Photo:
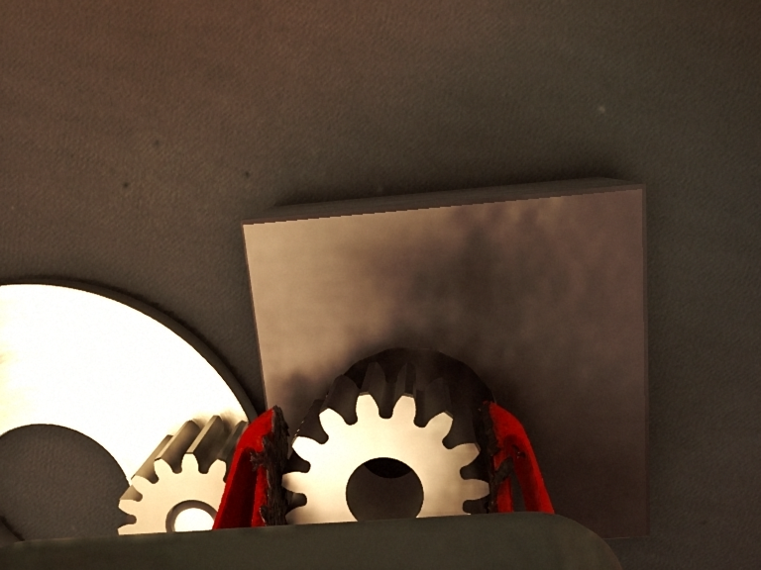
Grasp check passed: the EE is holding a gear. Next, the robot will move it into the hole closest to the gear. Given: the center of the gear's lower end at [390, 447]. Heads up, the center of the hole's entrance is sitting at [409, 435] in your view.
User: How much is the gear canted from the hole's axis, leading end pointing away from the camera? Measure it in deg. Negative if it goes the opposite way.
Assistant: +4
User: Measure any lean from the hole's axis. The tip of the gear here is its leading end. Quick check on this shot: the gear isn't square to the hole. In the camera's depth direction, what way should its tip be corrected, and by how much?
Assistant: Toward the camera, 4°
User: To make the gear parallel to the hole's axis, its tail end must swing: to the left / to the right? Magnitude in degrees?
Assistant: 1 deg right
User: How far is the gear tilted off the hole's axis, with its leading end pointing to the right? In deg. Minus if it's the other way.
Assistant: +1
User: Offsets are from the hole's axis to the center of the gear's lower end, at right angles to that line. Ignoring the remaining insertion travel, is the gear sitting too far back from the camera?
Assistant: No.
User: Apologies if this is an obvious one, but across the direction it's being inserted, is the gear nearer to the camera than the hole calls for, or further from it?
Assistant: nearer
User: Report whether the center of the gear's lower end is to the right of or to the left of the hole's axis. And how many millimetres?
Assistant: 4.8 mm left
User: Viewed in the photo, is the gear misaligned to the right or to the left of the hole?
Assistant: Left
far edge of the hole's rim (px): [408, 520]
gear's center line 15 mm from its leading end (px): [387, 473]
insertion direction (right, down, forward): [0.03, -0.20, 0.98]
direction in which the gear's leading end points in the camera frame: [0.06, -0.13, 0.99]
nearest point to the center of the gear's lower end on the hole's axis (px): [410, 450]
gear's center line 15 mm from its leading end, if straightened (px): [388, 478]
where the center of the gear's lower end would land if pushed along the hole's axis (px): [390, 432]
